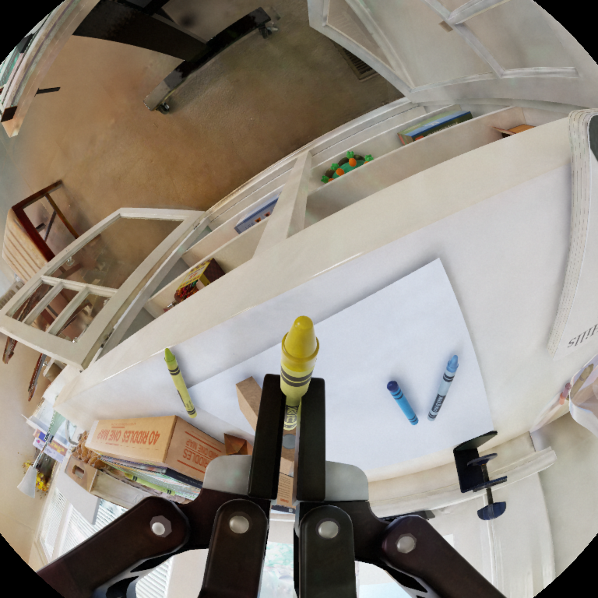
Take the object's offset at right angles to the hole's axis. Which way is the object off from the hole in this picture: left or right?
left
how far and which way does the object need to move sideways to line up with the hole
2.4 mm right
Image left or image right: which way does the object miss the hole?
Image left
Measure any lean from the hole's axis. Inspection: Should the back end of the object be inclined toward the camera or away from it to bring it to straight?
The back end should be inclined 13° away from the camera.
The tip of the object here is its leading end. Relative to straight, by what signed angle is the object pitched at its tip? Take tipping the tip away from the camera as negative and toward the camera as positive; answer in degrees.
-13°
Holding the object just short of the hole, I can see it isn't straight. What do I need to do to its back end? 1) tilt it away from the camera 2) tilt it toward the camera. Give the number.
1
